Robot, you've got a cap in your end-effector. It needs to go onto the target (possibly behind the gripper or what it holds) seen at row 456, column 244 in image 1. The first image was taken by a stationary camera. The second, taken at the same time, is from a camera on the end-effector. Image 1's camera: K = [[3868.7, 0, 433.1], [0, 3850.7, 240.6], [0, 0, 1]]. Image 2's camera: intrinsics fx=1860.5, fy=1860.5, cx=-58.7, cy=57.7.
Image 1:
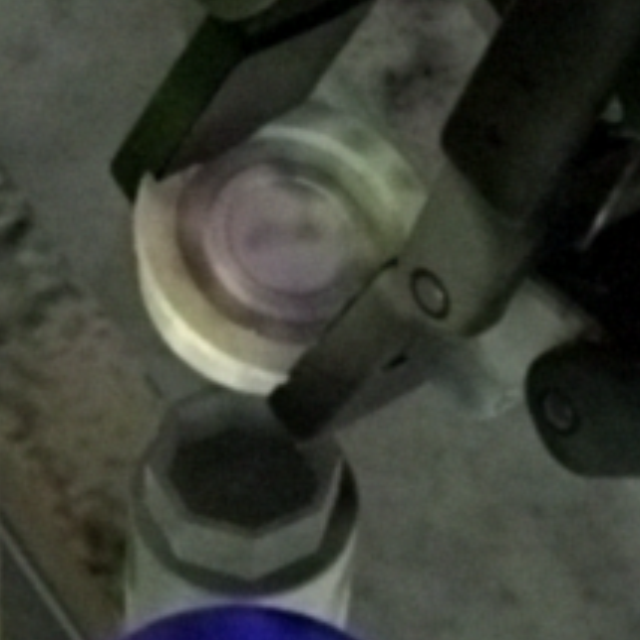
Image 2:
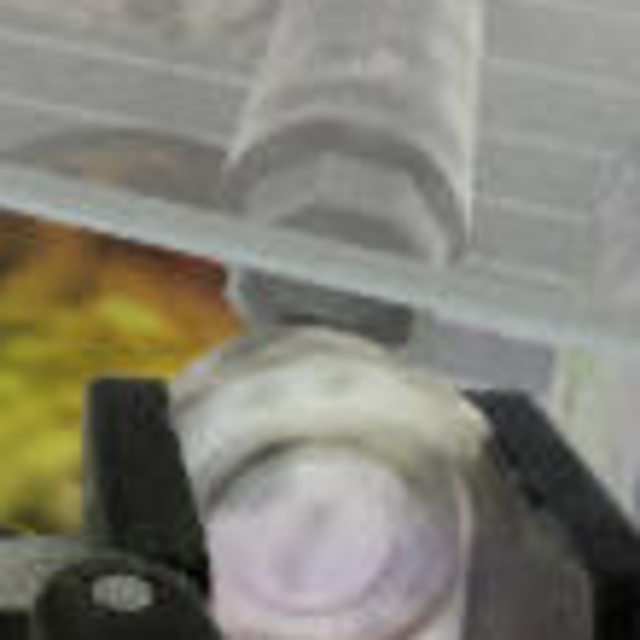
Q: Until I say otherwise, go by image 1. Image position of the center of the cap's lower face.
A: (260, 280)

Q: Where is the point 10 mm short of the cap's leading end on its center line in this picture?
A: (284, 245)

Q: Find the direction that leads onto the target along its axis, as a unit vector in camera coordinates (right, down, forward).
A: [-0.08, 0.58, 0.81]

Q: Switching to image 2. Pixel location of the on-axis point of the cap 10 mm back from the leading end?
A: (308, 525)

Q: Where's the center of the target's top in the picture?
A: (332, 286)

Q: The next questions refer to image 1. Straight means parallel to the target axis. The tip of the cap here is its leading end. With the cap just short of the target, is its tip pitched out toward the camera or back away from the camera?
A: Back away from the camera

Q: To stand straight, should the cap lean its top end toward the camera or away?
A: away

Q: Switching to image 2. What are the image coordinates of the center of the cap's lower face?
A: (288, 464)

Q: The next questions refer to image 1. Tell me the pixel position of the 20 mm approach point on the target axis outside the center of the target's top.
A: (251, 364)

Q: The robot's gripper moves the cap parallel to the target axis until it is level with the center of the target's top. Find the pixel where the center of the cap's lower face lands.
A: (247, 449)

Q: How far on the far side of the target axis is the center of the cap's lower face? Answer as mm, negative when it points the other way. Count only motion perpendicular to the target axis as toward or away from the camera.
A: 1.0

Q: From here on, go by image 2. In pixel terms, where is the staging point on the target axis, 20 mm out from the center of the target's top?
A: (312, 383)

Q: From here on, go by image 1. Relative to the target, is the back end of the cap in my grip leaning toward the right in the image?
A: Yes

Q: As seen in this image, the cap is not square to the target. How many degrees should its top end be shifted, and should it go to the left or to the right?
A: 14 degrees, to the left

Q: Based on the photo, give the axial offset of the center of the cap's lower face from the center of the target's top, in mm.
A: 35.6

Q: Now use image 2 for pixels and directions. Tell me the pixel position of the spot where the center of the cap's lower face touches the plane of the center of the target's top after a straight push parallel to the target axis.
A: (327, 278)

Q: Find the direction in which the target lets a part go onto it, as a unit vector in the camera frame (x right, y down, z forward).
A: [0.28, -0.37, 0.88]
